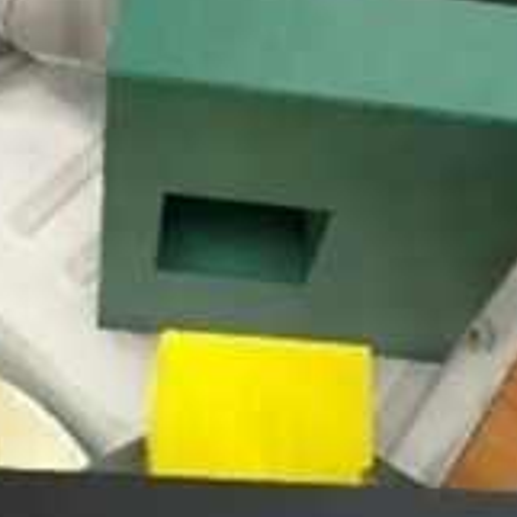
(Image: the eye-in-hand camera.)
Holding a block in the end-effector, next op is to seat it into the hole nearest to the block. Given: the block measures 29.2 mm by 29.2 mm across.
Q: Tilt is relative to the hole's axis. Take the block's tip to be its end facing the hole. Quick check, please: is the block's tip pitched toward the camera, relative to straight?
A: Yes

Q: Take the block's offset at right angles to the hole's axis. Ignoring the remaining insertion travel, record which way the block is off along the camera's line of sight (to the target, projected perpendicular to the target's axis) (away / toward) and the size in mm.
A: Toward, 19.6 mm

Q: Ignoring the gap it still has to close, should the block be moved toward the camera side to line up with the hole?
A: No

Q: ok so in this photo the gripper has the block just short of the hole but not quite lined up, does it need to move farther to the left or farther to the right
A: farther to the left

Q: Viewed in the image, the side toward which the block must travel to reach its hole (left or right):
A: Left

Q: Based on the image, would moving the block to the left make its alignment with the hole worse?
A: No
